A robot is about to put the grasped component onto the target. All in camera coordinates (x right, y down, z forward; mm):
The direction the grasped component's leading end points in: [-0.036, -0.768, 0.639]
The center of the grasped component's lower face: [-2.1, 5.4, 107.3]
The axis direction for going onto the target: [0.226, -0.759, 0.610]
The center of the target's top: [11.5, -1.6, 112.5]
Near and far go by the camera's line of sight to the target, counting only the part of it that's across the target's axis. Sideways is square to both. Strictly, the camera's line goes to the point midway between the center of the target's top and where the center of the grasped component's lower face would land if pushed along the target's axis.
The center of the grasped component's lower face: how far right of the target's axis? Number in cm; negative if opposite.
-1.1

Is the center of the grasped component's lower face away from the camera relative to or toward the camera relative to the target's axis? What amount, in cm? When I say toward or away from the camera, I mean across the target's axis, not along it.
away, 0.2 cm

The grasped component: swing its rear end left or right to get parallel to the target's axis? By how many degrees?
left, 15 degrees

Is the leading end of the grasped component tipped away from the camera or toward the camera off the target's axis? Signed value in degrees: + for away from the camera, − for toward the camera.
3
